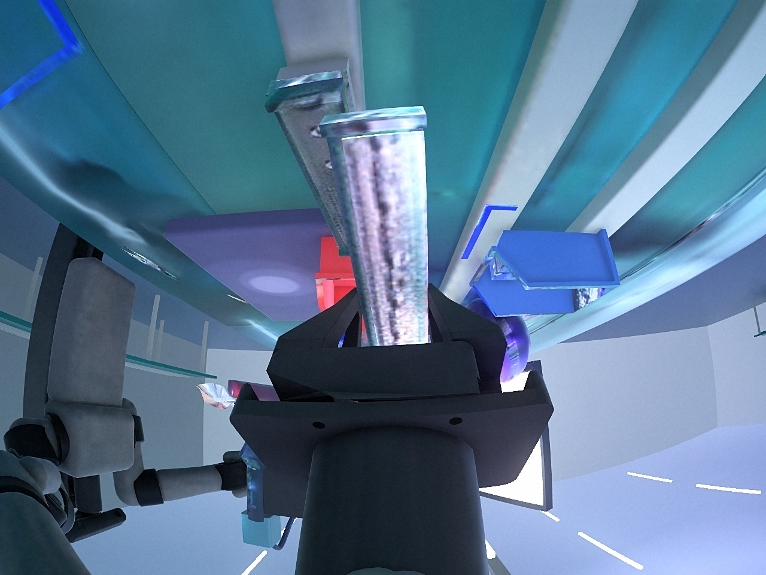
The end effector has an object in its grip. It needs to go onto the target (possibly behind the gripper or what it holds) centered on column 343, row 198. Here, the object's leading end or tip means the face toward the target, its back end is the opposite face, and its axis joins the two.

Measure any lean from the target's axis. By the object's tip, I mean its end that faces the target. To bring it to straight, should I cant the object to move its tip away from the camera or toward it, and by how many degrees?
Tip toward the camera, 26°

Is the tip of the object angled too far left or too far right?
Too far right

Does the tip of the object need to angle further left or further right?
Further left

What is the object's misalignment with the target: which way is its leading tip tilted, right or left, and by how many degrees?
Right, 2 degrees

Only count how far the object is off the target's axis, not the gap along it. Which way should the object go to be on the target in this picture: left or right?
left

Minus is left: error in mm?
30 mm

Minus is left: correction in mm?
-30 mm

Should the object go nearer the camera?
No

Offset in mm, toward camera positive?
24 mm

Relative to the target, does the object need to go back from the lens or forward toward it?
Back from the lens, 24 mm.
